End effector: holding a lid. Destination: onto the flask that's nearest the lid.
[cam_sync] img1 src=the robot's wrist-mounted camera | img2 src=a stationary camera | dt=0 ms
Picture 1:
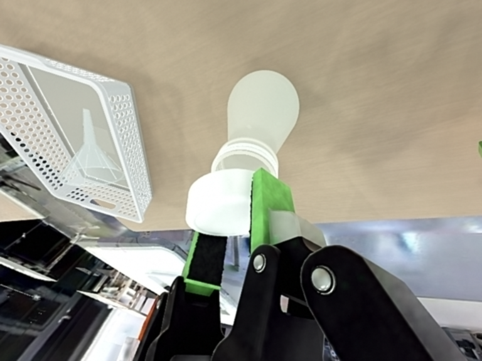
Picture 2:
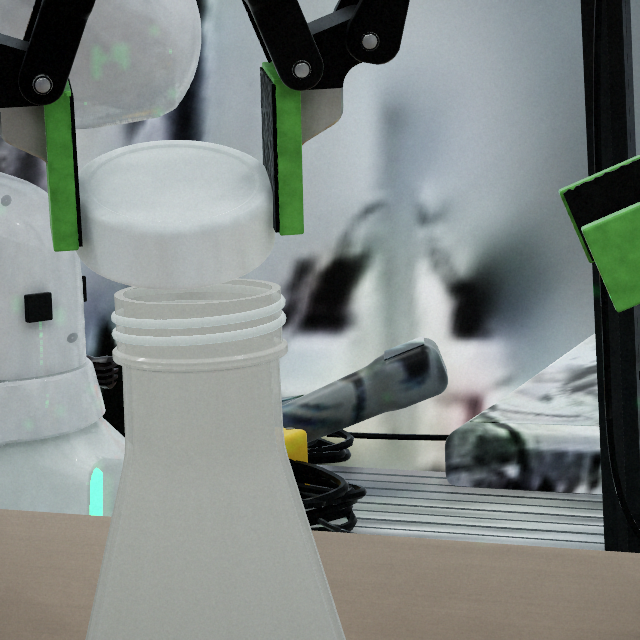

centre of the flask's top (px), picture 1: (242, 179)
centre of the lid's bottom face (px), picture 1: (232, 195)
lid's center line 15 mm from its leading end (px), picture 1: (233, 216)
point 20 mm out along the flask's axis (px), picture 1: (236, 199)
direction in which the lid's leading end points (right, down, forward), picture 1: [-0.09, -0.80, 0.59]
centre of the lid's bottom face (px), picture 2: (174, 242)
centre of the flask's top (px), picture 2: (196, 290)
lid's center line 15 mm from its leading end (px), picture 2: (173, 193)
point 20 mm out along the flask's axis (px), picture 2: (192, 217)
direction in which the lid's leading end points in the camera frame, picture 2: [-0.01, 0.86, 0.51]
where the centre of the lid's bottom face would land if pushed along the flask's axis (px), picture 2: (177, 291)
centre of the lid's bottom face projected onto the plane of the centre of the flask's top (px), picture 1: (236, 182)
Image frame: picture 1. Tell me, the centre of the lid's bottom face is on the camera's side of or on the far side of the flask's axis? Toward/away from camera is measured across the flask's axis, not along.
far side
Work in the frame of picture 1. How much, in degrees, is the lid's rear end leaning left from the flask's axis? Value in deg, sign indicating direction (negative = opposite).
-19
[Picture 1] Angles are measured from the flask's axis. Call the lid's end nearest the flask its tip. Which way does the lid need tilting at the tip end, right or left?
Right
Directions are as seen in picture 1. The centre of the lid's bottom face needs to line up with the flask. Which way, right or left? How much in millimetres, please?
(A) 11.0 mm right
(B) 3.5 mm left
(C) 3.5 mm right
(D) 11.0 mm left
C
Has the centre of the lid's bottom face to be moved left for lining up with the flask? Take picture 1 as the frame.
no
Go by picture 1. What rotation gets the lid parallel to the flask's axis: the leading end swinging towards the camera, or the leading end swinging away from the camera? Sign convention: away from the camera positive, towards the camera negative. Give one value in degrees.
10
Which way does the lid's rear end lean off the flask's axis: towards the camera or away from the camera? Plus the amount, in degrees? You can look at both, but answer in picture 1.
away, 10 deg
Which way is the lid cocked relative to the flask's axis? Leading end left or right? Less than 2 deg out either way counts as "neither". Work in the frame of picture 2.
neither
